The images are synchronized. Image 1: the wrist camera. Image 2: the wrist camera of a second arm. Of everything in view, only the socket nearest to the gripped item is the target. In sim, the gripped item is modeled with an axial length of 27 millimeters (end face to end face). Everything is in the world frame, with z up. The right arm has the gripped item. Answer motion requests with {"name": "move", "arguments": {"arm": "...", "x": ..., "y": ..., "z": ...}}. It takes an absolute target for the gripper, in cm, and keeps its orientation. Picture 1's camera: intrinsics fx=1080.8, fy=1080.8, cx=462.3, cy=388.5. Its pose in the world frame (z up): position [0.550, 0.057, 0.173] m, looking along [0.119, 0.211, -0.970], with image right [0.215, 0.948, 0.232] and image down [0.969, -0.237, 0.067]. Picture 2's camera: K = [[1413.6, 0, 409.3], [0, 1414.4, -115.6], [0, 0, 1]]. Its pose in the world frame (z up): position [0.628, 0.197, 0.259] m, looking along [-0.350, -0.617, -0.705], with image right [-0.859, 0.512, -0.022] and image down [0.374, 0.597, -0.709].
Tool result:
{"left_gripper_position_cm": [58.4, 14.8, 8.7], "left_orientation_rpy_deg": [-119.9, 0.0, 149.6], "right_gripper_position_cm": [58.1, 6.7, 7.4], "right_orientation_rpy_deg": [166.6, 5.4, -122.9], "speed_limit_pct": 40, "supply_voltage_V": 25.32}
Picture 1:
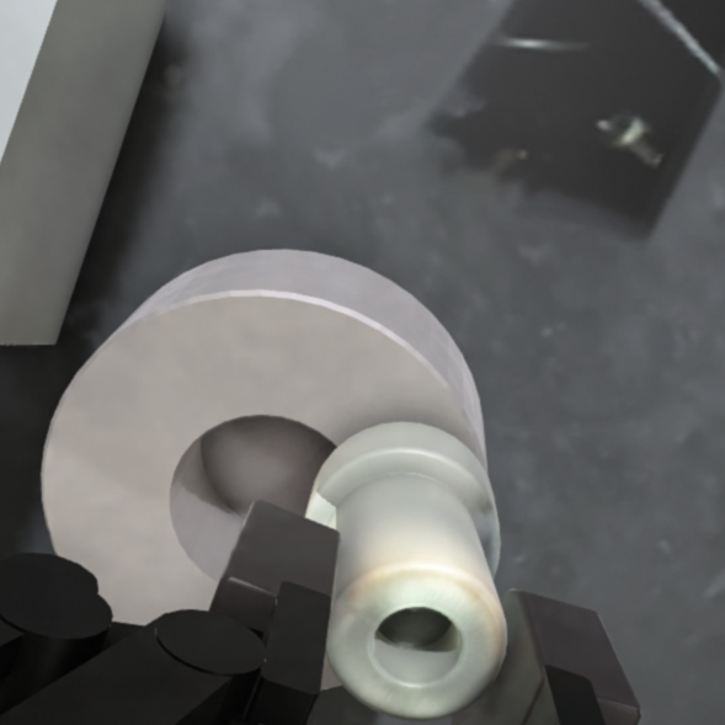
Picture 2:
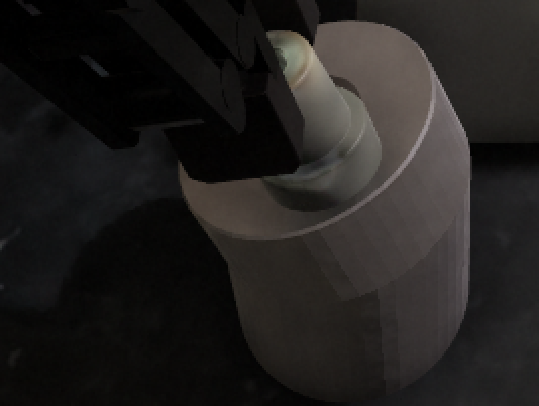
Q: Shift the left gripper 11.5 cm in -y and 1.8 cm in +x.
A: {"name": "move", "arguments": {"arm": "left", "x": 60.2, "y": 3.3, "z": 8.7}}

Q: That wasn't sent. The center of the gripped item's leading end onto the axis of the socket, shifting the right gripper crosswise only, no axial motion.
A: {"name": "move", "arguments": {"arm": "right", "x": 57.9, "y": 5.2, "z": 7.0}}
